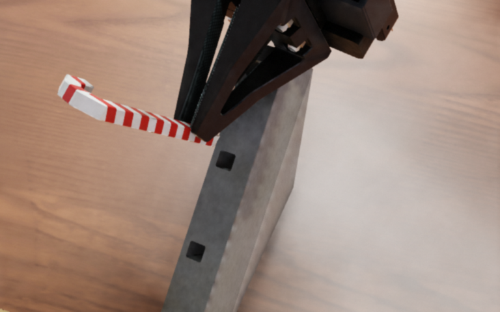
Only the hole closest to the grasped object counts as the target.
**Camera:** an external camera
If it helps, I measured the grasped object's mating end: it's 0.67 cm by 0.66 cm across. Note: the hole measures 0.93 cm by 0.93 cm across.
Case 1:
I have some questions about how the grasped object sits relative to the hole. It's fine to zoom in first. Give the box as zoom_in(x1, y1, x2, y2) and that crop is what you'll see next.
zoom_in(170, 80, 270, 180)
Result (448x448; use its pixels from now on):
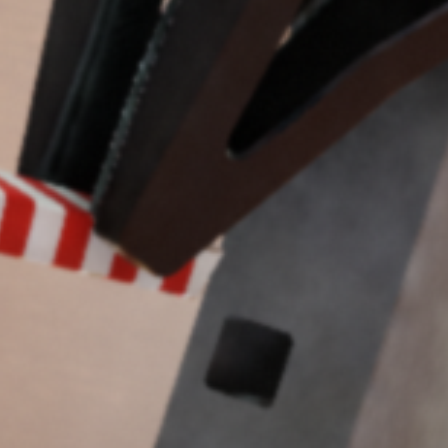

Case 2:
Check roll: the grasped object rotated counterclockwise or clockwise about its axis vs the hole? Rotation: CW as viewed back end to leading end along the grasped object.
Clockwise

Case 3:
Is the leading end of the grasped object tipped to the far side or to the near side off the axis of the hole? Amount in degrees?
6 deg to the near side

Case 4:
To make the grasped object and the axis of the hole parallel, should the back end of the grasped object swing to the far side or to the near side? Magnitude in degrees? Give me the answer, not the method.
6 deg to the near side

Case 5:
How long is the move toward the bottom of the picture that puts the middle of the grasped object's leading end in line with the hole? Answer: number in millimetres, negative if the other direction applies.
9.7

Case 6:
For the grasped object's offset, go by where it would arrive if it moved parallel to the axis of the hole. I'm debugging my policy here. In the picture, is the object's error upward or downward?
Upward

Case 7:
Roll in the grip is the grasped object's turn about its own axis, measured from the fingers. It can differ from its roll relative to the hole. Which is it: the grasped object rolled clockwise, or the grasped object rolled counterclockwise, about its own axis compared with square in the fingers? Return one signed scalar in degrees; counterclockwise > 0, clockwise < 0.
-8
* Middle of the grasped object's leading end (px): [190, 260]
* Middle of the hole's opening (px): [248, 361]
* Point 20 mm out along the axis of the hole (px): [180, 347]
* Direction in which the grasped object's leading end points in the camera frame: [0.44, 0.10, 0.89]
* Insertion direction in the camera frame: [0.35, 0.08, 0.93]
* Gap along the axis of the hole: 23.9 mm
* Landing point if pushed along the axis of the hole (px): [271, 282]
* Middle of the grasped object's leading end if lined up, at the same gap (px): [166, 344]
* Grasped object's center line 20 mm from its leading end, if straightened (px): [114, 240]
